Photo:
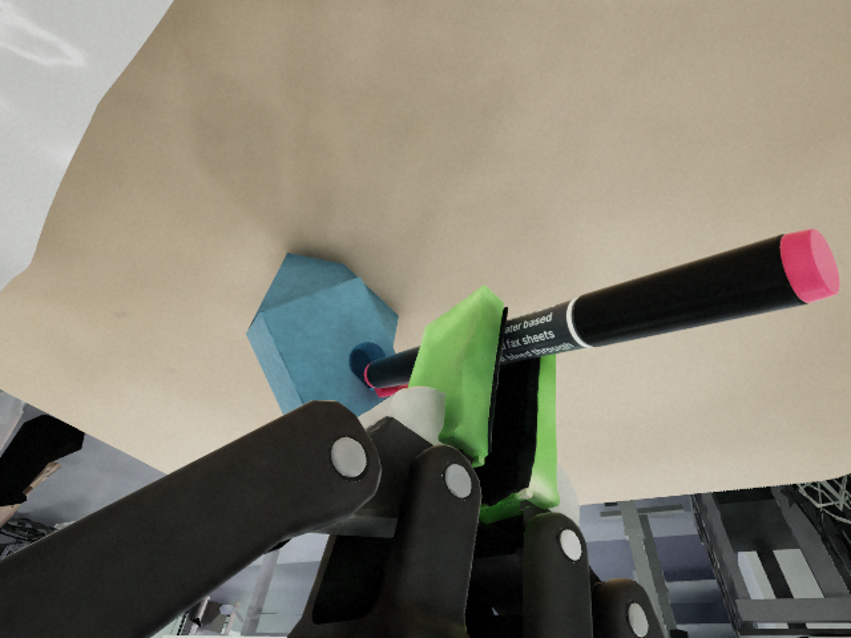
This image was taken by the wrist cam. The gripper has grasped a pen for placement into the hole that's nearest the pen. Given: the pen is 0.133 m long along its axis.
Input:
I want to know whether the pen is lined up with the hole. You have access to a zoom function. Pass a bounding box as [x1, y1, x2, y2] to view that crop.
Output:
[320, 310, 460, 450]
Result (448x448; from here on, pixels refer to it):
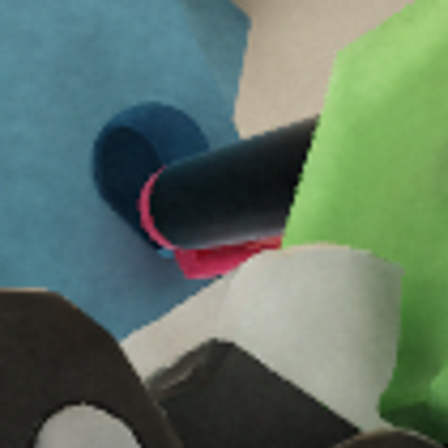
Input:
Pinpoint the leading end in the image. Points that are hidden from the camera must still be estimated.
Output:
(182, 220)
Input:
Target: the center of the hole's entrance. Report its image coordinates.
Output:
(159, 177)
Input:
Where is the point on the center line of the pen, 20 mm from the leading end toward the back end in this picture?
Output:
(263, 201)
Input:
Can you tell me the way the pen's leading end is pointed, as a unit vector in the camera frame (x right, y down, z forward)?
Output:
[-0.53, 0.22, 0.82]
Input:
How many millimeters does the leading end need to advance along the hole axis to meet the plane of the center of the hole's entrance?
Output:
2.3 mm
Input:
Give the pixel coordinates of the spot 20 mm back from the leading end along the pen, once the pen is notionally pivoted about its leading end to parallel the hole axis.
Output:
(255, 200)
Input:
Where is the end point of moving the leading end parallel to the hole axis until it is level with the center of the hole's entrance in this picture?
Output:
(174, 222)
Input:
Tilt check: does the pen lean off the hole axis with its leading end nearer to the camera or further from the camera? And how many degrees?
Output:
nearer, 3°
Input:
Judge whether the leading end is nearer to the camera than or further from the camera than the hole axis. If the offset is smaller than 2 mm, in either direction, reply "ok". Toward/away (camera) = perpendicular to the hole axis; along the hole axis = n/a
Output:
ok
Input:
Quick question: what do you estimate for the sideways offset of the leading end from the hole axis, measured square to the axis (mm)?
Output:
5.8 mm
